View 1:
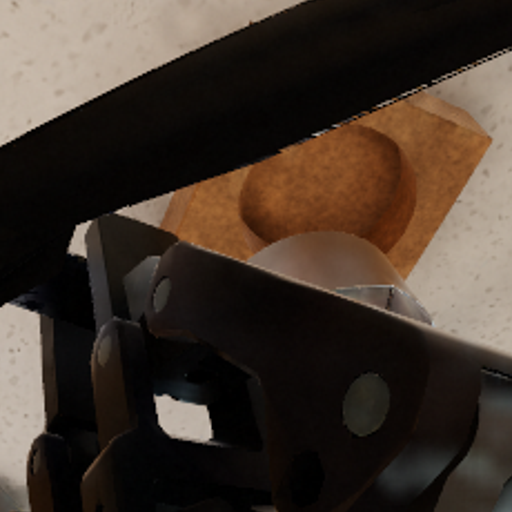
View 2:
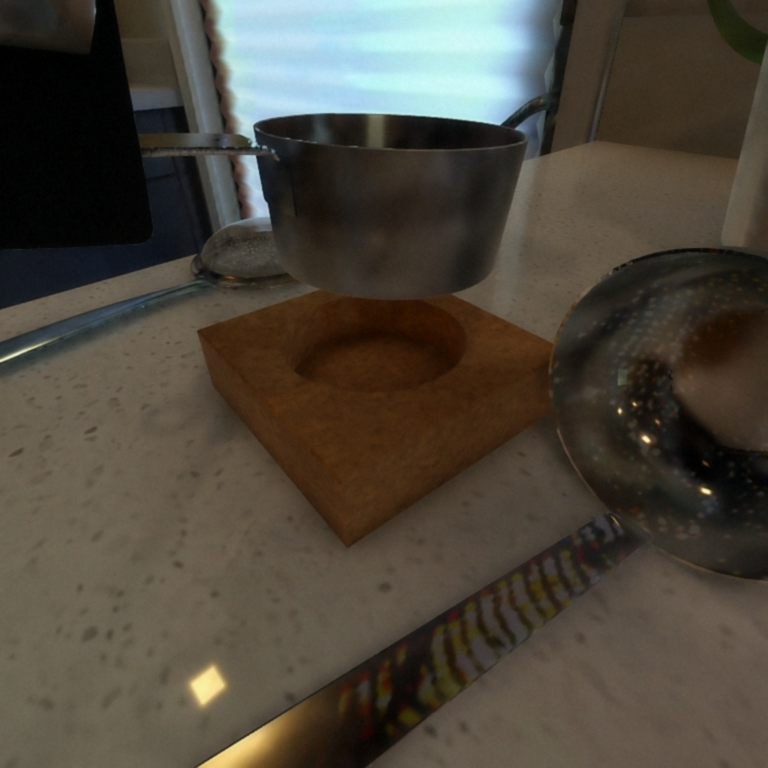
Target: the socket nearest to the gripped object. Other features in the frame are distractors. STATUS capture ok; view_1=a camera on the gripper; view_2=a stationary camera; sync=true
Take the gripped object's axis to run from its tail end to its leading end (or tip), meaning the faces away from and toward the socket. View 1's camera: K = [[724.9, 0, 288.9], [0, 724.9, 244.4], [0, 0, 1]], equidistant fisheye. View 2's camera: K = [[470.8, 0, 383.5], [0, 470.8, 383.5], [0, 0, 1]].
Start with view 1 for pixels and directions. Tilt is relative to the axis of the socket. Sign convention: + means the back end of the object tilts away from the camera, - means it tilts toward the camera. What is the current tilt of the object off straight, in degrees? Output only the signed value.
+2
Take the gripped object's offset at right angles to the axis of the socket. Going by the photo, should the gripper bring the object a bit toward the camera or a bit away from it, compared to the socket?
A bit toward the camera, 6.7 mm.
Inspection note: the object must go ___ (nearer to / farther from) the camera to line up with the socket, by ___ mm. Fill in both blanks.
Nearer to, 6.7 mm
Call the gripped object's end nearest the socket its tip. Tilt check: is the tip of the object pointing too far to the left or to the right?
left
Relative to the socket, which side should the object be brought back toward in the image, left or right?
Right
